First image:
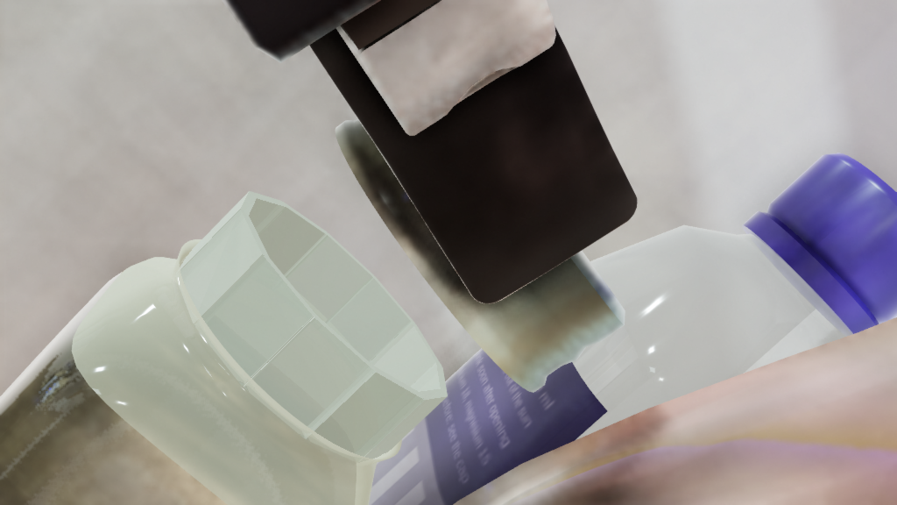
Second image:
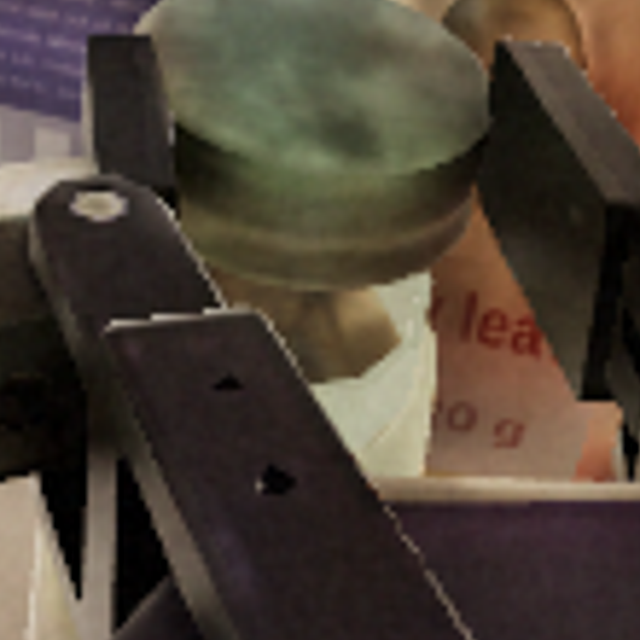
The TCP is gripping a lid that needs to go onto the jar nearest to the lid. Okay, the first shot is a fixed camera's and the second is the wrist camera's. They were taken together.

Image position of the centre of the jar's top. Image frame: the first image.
(348, 293)
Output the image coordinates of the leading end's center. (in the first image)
(437, 258)
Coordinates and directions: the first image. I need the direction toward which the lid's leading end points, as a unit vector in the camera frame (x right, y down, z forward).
[-0.80, 0.59, 0.12]
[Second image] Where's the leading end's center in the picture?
(289, 169)
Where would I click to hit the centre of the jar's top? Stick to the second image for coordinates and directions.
(273, 269)
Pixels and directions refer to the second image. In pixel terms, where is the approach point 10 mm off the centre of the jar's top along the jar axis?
(282, 211)
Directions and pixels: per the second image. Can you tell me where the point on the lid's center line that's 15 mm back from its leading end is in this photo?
(307, 66)
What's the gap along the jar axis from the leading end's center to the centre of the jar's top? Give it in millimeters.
12 mm
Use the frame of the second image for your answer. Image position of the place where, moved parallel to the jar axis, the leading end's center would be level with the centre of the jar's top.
(279, 238)
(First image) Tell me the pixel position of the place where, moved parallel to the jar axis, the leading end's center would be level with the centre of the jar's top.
(376, 318)
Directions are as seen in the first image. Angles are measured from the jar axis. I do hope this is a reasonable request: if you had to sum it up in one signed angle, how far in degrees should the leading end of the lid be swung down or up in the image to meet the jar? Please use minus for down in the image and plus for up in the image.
-7°
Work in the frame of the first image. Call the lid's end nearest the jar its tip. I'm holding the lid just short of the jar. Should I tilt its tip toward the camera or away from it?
Away from the camera.
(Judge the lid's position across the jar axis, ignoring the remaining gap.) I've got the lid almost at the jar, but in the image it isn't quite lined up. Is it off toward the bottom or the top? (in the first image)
bottom
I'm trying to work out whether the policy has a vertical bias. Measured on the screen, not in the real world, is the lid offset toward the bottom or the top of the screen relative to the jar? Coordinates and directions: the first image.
Bottom
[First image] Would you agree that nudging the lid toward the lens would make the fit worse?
No
